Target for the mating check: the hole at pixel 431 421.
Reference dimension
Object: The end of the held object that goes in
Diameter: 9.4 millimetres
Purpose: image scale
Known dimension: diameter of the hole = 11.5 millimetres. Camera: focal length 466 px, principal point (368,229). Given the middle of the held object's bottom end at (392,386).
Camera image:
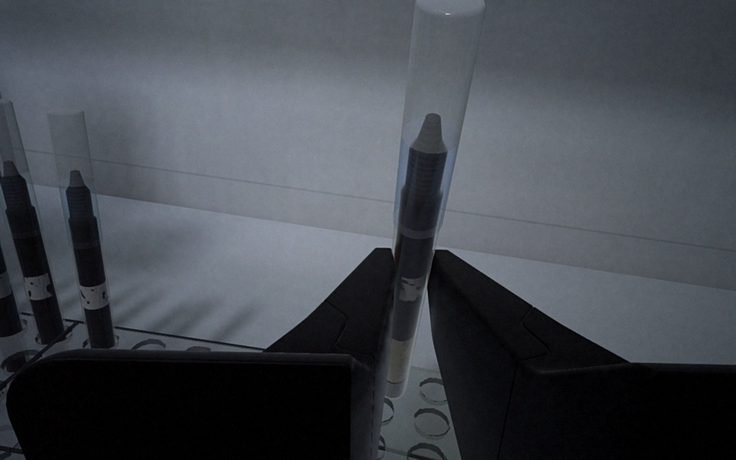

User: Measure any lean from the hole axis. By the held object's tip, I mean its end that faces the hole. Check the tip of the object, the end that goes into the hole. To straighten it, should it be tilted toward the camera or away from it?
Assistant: Toward the camera

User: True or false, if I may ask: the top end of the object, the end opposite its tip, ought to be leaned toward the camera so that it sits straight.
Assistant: False

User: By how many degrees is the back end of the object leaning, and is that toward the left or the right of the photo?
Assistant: 2°, toward the right.

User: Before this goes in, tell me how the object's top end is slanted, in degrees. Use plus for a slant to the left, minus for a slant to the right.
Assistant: -2°

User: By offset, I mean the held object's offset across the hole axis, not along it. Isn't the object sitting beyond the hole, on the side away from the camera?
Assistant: Yes

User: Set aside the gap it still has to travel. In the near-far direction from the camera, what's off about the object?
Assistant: It's too far from the camera.

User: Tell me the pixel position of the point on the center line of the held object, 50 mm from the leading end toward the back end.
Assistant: (403,311)

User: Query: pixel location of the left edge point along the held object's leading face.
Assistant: (378,383)

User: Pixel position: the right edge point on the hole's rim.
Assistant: (449,425)

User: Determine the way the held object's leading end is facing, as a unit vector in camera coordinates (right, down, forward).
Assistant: [-0.02, 0.66, 0.75]

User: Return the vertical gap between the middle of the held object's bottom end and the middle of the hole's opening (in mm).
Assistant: 5.3 mm

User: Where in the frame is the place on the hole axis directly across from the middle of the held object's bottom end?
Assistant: (433,409)

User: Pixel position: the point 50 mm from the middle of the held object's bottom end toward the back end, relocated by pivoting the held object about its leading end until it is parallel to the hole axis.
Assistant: (407,259)

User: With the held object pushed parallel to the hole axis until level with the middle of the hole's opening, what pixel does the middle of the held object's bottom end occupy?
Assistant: (391,398)

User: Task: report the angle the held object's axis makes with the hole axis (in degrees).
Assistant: 25°
